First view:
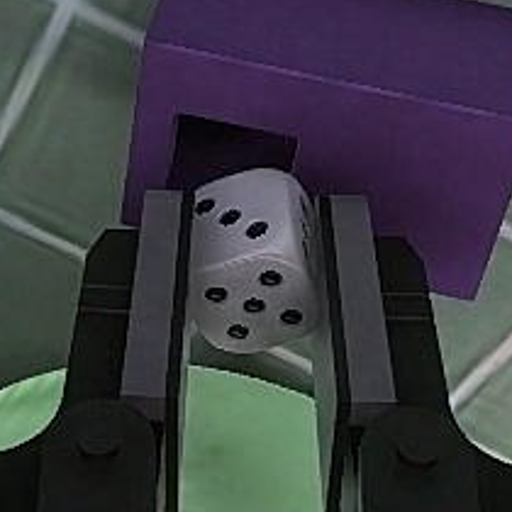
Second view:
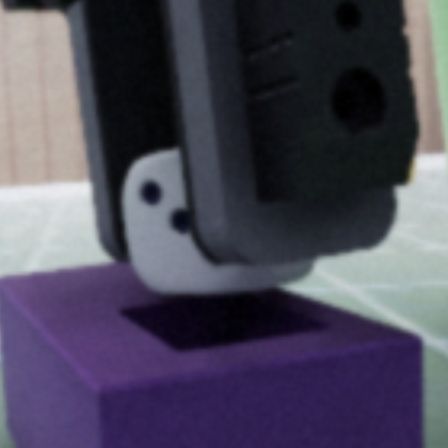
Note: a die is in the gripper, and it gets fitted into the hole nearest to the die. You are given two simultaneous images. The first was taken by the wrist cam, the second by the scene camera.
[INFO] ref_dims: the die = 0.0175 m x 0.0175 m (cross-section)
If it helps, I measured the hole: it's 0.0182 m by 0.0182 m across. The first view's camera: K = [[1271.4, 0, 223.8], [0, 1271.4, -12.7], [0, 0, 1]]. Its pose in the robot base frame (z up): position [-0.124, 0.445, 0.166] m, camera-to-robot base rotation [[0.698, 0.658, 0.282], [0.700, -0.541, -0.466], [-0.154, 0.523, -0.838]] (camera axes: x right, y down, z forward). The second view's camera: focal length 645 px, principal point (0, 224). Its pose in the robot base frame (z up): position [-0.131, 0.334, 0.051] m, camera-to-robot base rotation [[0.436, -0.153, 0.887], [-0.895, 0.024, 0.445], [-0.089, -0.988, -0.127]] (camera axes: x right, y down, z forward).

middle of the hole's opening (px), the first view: (228, 173)
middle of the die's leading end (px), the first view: (252, 215)
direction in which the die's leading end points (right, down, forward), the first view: [0.01, -0.54, 0.84]
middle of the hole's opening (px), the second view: (215, 318)
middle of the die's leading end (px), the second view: (228, 285)
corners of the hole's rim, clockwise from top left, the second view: (114, 310), (242, 291), (336, 327), (178, 352)
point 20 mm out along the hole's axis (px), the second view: (207, 148)
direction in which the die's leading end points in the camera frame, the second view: [0.12, 0.99, -0.01]
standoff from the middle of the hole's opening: 2.4 mm
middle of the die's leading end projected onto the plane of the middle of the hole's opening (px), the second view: (229, 303)
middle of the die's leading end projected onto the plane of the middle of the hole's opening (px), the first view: (255, 204)
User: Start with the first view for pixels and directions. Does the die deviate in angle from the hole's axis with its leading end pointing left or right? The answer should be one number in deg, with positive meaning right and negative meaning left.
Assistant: -8
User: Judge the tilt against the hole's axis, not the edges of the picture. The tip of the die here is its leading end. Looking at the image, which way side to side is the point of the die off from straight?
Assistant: Left
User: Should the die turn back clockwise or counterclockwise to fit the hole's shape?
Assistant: clockwise
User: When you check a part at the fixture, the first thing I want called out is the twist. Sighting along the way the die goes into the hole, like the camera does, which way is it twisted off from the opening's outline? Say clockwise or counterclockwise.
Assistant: counterclockwise
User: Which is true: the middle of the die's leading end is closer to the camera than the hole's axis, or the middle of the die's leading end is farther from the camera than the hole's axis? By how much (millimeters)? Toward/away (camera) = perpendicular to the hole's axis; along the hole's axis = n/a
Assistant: farther, 4.5 mm
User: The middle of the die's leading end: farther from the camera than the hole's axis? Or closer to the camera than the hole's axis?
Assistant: farther
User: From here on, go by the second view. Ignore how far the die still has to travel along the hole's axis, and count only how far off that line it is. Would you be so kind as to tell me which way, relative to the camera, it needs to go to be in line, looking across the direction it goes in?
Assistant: Toward the camera
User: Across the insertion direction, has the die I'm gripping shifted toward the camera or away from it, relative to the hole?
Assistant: It has shifted away from the camera.
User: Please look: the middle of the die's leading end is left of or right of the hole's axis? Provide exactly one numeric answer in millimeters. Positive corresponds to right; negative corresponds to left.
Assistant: 1.7
